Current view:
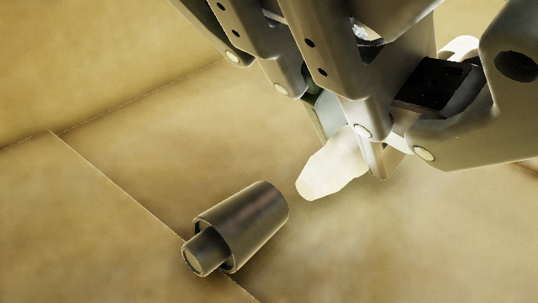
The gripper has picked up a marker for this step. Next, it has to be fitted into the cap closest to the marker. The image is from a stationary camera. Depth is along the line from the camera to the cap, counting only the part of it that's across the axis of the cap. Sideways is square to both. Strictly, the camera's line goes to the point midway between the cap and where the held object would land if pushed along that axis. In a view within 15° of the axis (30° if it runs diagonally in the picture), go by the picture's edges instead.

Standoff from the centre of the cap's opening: 12.8 mm
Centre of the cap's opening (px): (270, 202)
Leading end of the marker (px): (304, 190)
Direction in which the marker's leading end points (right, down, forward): [-0.70, 0.50, -0.51]
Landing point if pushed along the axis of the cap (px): (277, 211)
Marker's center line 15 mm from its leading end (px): (334, 165)
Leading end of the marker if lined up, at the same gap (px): (297, 181)
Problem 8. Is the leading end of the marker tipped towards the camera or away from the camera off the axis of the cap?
Away
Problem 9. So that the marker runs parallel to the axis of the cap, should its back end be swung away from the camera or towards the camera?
Away
